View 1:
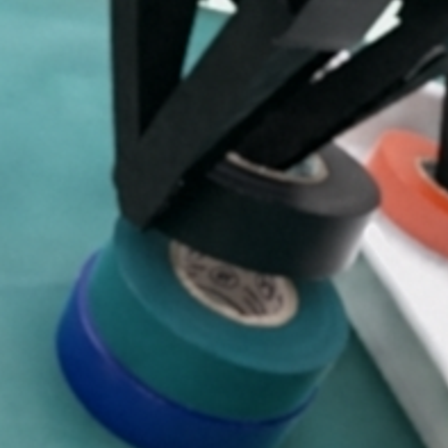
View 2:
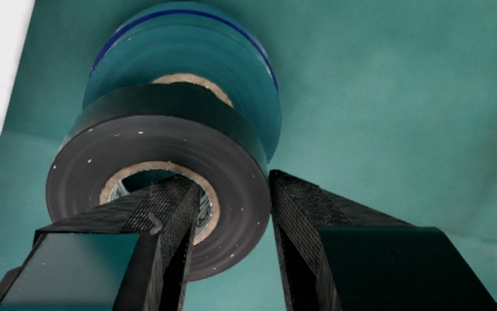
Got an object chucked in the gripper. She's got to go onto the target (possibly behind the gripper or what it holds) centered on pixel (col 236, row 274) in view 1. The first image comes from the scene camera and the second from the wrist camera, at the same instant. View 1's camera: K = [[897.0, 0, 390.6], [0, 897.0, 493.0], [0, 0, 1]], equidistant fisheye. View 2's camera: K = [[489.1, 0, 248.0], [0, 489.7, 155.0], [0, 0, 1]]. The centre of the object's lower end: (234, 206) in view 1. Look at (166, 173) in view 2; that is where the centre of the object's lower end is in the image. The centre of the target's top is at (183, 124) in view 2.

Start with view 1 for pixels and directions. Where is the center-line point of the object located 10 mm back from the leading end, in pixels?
(248, 174)

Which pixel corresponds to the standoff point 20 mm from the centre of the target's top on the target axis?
(271, 217)

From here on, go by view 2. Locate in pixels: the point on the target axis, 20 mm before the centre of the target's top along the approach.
(180, 149)

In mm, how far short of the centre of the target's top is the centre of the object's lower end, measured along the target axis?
11.2 mm

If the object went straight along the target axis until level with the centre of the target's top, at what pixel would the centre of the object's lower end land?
(168, 159)

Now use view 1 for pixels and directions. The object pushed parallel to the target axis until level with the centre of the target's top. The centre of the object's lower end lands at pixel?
(216, 237)

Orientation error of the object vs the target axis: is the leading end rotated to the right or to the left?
Right

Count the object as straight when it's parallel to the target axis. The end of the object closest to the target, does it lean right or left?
It leans right.

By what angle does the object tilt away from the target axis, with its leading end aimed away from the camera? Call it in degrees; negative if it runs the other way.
-5

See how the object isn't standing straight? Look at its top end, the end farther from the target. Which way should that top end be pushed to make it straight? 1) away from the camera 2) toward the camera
2

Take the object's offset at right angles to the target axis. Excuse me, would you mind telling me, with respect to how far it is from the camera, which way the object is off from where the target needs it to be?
Too far from the camera

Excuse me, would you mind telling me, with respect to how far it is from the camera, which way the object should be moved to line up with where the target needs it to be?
Nearer the camera
